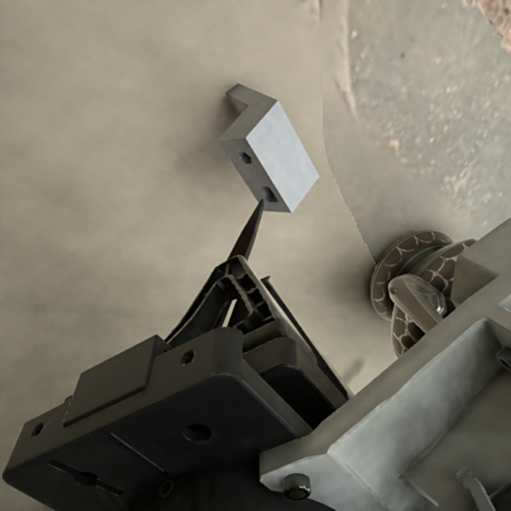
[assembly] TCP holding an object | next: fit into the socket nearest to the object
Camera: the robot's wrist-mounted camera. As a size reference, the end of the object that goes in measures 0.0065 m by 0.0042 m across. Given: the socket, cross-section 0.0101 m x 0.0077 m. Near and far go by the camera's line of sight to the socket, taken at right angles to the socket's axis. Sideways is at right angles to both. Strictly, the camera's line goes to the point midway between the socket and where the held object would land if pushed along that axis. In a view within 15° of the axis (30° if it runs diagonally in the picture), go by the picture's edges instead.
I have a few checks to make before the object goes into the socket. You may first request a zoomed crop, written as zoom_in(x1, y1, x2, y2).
zoom_in(200, 170, 300, 270)
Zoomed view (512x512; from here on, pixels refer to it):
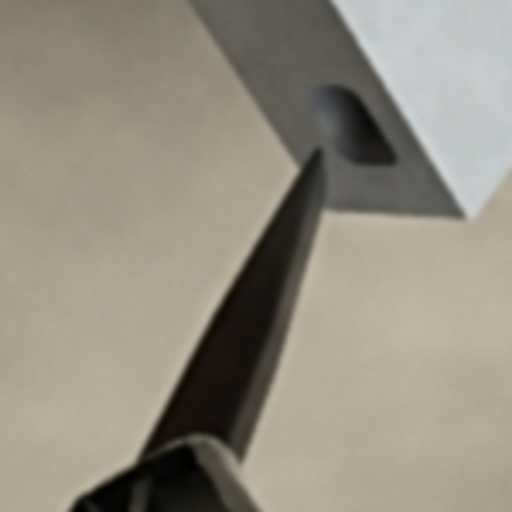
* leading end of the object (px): (322, 167)
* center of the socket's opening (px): (348, 125)
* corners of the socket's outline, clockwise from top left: (293, 84), (352, 84), (404, 167), (345, 164)
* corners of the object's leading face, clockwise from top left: (312, 144), (325, 146), (331, 189), (319, 187)
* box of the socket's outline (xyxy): [293, 84, 404, 167]
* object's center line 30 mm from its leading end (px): (215, 408)
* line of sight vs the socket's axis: 59°
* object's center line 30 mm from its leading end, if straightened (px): (135, 403)
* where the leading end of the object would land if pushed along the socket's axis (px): (343, 140)
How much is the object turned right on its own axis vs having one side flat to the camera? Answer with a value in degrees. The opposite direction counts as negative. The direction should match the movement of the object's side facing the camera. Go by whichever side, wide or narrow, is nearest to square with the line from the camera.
-23
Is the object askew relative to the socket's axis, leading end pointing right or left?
left
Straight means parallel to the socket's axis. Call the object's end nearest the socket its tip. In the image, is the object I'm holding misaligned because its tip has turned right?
No
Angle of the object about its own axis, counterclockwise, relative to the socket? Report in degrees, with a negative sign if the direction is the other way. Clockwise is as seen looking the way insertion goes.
-24
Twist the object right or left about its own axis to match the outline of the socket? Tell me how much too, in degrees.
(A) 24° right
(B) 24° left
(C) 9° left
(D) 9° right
B
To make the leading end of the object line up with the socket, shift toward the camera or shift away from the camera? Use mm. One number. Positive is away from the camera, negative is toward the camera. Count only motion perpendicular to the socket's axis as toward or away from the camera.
-2.8
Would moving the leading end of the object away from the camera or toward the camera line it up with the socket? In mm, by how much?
toward, 2.8 mm
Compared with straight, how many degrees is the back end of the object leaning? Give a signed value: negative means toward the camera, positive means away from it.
-13°
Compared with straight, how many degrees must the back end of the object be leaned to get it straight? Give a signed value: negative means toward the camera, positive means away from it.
+13°
